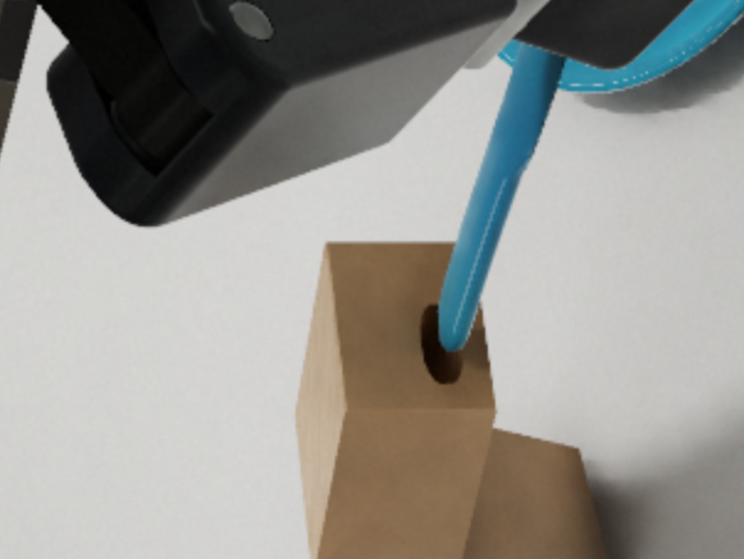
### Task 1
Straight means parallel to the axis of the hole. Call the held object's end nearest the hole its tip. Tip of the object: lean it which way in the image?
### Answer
Right

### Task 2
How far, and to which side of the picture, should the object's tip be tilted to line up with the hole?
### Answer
3.6° to the right

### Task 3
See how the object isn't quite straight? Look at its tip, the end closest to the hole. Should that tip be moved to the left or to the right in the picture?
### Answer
Right
